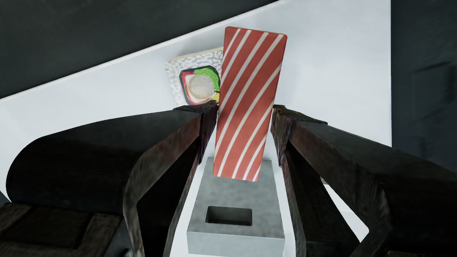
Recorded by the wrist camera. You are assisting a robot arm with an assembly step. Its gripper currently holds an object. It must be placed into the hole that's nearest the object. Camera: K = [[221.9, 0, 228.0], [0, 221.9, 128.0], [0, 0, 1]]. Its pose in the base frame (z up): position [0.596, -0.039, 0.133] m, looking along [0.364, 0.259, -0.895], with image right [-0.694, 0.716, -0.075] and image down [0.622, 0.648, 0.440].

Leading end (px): (235, 173)
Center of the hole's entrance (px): (229, 215)
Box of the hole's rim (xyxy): [204, 205, 252, 226]
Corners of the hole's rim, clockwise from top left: (208, 205), (252, 208), (252, 226), (204, 222)
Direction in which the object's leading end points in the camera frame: [-0.11, 0.89, 0.45]
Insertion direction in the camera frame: [-0.01, 0.90, 0.44]
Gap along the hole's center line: 24.4 mm
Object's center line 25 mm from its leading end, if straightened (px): (236, 134)

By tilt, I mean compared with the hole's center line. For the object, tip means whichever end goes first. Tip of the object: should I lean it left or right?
Right.

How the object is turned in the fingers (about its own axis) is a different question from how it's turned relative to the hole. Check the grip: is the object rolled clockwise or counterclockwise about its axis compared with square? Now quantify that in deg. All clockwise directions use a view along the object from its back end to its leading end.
0.1° clockwise

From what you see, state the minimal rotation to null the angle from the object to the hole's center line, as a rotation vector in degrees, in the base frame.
[0, 0, 5]

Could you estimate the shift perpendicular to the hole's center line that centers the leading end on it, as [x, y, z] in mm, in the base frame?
[1.7, -1.8, 8.1]

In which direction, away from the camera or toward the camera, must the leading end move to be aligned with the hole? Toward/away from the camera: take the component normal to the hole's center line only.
Toward

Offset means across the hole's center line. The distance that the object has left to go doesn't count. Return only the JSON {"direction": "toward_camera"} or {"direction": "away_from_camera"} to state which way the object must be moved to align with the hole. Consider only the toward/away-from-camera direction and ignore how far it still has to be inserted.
{"direction": "toward_camera"}

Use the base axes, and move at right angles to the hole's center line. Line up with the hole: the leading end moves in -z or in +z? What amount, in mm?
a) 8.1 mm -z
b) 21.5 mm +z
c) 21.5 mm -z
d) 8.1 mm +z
d
